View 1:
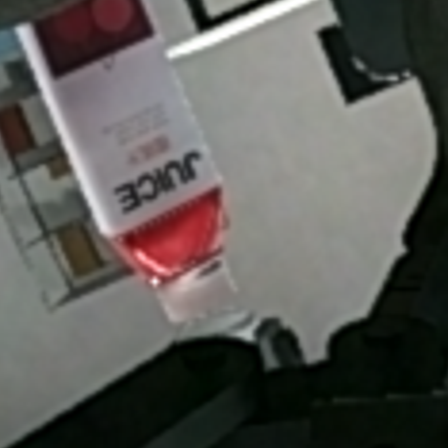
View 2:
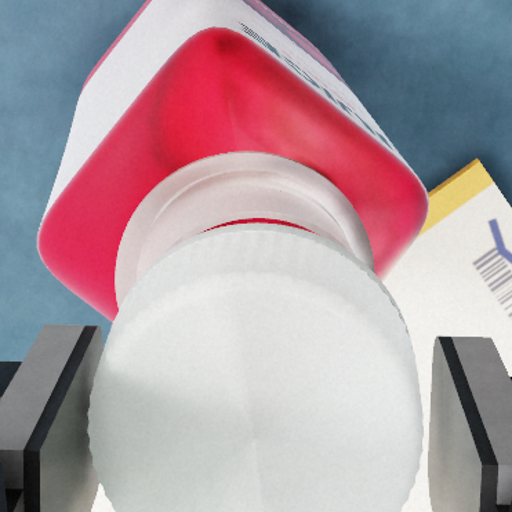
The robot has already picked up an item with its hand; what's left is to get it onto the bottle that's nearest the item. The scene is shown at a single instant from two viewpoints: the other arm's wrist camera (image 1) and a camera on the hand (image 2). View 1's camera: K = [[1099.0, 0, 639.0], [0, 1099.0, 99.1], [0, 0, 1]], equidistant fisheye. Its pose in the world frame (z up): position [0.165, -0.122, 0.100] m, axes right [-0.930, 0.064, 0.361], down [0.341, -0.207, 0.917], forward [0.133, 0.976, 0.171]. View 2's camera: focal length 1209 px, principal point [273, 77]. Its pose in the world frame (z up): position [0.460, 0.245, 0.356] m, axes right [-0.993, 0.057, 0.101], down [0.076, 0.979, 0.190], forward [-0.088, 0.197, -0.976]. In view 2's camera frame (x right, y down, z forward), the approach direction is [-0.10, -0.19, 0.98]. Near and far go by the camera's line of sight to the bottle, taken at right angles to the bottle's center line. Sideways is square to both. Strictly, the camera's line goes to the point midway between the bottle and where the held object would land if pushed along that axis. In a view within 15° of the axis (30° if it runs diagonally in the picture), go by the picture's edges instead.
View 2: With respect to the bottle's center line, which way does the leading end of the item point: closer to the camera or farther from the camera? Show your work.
Leading end at [261, 370]
10 mm back along its center line: [258, 405]
If it were straight, that would be at [268, 405]
The difference has a component of 2.1 px closer to the camera
At about 7.43 px/mm, that's 2.1 / 7.43 = 0.3 mm
Its tail end leans asin(0.3 / 10) = 2° that way, so its leading end points farther from the camera
Answer: farther

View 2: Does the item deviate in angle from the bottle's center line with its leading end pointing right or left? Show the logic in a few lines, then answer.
Leading end at [261, 370]
10 mm back along its center line: [258, 405]
If it were straight, that would be at [268, 405]
The difference has a component of 9.6 px left
At about 8.06 px/mm, that's 9.6 / 8.06 = 1.2 mm
Its tail end leans asin(1.2 / 10) = 7° that way, so its leading end points right
Answer: right

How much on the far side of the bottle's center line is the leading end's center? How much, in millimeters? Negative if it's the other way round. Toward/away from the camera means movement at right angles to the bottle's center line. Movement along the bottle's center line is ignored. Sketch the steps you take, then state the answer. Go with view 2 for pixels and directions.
View 2: leading end at [261, 370], bottle at [256, 329]
View 1: leading end at [213, 322], bottle at [203, 305]
Let g be the gap along the axis, d the offset away from view 2's camera, and s the offset to the right in view 2
s ≈ -0.6 mm
In view 2 it looks 5.4 mm out along the axis: 0.4 g + 0.92 d = 5.4
In view 1 it looks 9.2 mm out along the axis: 0.98 g - 0.14 d + 0.12 s = 9.2
Solving: g = 9.7 mm, d = 1.7 mm
Answer: 1.7
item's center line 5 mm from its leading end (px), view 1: [217, 332]
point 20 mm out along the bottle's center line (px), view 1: [222, 343]
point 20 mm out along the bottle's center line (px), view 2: [271, 392]
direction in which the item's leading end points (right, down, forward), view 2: [0.02, -0.19, 0.98]
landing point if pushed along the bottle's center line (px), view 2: [254, 341]
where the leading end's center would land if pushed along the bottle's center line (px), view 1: [204, 304]

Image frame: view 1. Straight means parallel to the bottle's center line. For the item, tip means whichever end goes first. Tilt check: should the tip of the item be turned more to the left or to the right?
left

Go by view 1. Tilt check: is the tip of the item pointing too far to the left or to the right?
right

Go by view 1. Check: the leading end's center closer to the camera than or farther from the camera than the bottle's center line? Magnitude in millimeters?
farther, 1.7 mm

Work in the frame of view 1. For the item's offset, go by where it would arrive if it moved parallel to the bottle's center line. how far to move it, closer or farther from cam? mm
closer, 1.7 mm
